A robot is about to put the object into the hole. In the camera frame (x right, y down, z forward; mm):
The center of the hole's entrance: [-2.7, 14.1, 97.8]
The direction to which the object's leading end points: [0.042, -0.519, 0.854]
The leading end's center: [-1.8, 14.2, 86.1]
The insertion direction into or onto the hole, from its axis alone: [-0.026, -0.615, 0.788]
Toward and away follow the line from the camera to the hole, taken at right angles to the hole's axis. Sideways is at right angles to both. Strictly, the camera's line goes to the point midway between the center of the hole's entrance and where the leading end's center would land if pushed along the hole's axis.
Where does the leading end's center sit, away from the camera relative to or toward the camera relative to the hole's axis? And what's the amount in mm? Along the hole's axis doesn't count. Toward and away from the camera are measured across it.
toward, 7.2 mm

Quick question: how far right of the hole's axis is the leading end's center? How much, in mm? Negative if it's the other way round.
0.6

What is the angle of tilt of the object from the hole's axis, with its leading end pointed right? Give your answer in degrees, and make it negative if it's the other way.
4.0

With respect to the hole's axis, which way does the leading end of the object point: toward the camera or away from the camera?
away
